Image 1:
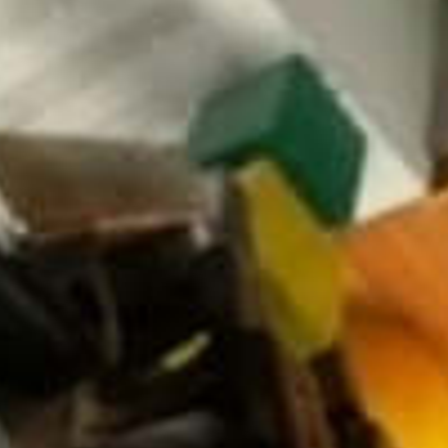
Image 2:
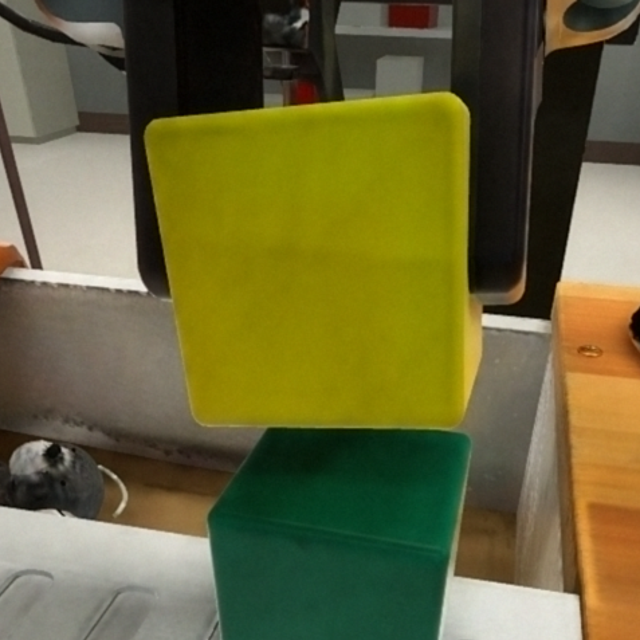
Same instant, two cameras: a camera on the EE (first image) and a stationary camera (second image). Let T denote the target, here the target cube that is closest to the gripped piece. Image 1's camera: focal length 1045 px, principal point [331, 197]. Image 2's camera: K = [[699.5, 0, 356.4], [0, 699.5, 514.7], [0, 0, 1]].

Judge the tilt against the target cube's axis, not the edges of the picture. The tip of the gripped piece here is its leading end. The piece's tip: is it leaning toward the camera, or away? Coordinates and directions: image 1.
away
